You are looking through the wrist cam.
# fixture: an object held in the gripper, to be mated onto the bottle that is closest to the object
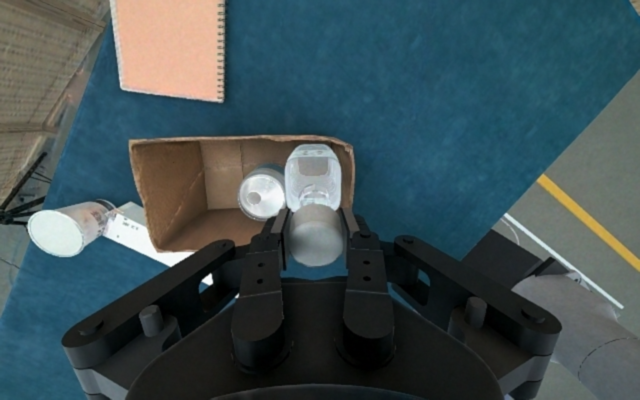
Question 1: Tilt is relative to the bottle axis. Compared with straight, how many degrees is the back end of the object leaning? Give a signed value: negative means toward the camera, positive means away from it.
+9.5°

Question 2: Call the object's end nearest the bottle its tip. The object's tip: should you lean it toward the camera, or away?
away

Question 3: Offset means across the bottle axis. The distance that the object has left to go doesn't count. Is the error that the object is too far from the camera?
No
